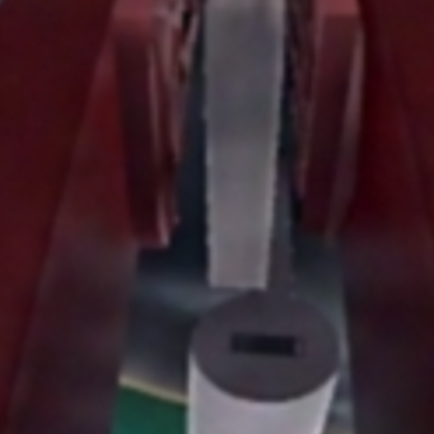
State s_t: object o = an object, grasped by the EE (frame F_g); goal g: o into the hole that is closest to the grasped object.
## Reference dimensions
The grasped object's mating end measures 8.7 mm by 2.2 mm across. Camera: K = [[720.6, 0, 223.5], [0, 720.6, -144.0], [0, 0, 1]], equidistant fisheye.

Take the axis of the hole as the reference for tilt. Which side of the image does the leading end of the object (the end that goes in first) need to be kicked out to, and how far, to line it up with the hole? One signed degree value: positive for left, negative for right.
2°
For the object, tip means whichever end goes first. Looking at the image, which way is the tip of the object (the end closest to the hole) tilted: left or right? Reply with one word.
right
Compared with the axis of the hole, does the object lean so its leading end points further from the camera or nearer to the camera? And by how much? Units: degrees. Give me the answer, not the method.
further, 2°
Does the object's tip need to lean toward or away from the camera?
It needs to lean toward the camera.
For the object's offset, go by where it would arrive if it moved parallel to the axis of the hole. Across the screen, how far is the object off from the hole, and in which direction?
5.6 mm to the left
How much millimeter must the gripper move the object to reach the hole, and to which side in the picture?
5.6 mm to the right
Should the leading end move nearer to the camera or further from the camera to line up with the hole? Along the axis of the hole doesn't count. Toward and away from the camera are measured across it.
nearer
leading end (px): (237, 282)
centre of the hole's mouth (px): (266, 344)
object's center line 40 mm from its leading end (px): (246, 68)
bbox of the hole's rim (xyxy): [233, 333, 299, 355]
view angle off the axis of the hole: 37°
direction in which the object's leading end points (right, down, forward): [-0.02, 0.96, 0.28]
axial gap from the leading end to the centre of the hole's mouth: 12.6 mm
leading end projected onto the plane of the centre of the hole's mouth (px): (233, 331)
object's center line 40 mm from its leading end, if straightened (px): (256, 63)
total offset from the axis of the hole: 6.0 mm
